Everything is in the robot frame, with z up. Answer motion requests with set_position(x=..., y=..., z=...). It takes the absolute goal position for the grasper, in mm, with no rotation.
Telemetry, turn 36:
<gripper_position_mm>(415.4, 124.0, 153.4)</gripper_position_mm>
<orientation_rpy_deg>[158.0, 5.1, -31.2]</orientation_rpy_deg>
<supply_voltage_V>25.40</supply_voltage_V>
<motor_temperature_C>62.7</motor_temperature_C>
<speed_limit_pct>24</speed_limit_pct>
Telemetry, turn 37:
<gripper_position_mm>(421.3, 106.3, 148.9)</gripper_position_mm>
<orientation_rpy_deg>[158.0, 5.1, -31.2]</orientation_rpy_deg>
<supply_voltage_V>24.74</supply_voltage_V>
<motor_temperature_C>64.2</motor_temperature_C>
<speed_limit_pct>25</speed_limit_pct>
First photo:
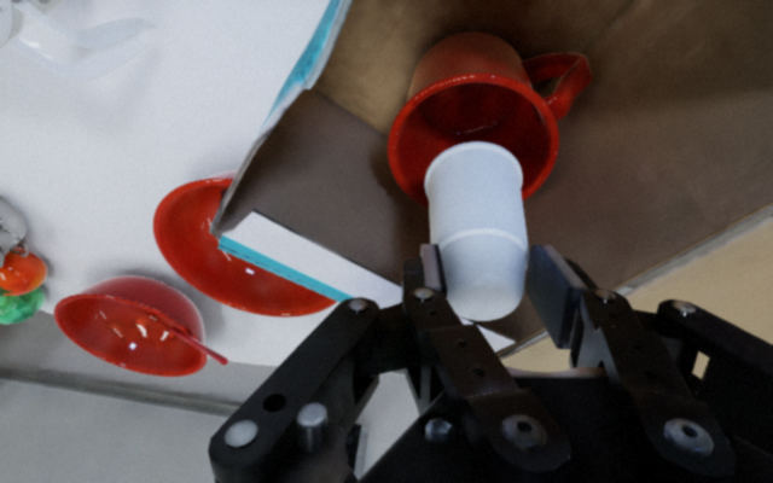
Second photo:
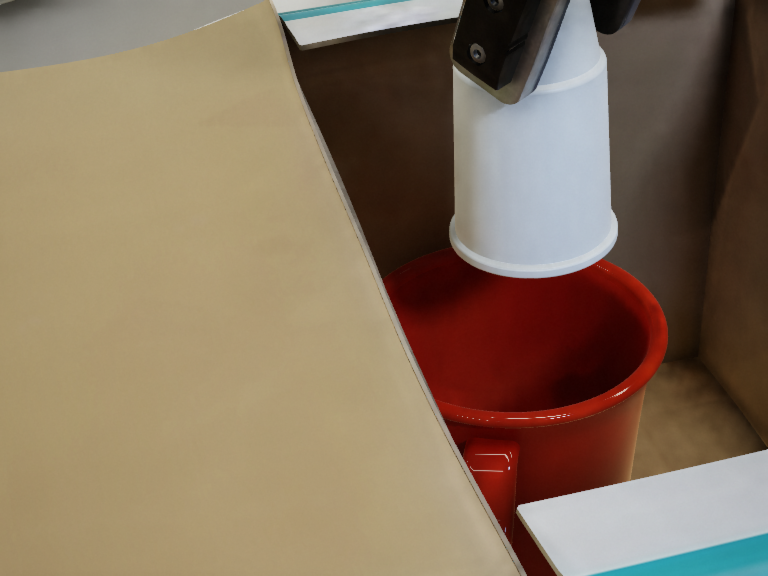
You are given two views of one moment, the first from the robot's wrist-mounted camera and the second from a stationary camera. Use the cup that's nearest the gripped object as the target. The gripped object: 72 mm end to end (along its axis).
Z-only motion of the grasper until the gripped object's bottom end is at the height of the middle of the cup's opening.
set_position(x=421.3, y=106.3, z=118.0)
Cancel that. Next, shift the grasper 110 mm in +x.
set_position(x=531.3, y=106.3, z=148.9)
